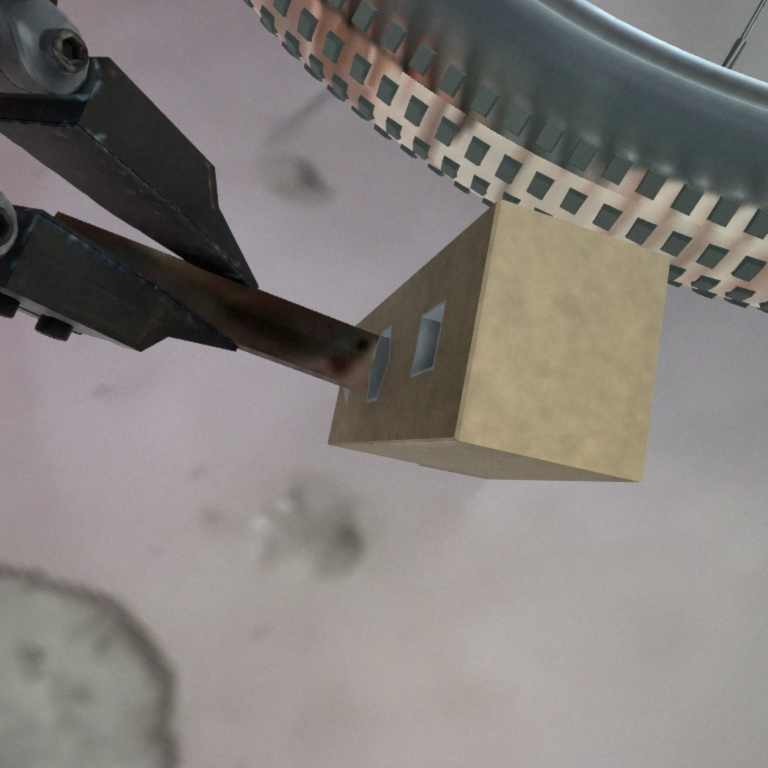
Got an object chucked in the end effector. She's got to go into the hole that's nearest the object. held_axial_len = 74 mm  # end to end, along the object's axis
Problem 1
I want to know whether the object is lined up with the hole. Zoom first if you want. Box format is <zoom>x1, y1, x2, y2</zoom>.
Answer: <zoom>150, 210, 450, 510</zoom>
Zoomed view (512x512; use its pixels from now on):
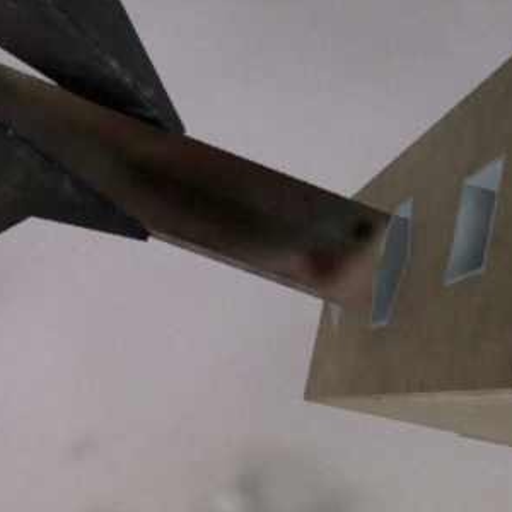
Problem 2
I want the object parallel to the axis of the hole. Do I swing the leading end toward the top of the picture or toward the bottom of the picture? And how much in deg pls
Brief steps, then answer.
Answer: Leading end at x=372, y=263
30 mm back along its center line: x=163, y=193
If it were straight, that would be at x=158, y=209
The difference has a component of 17.4 px toward the top of the picture
At about 7.48 px/mm, that's 17.4 / 7.48 = 2.3 mm
Its back end leans asin(2.3 / 30) = 4° that way, so its leading end points toward the bottom of the picture
Answer: Up, 4 degrees
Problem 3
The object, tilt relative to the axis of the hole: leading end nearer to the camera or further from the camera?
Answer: Nearer
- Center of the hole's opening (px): x=390, y=264
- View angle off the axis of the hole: 77 degrees
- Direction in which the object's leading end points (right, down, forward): [0.93, 0.31, 0.19]
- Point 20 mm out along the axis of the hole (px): x=252, y=229
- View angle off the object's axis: 81 degrees
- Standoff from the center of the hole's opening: 2.6 mm
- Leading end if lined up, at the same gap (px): x=372, y=260
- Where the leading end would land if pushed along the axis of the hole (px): x=390, y=268
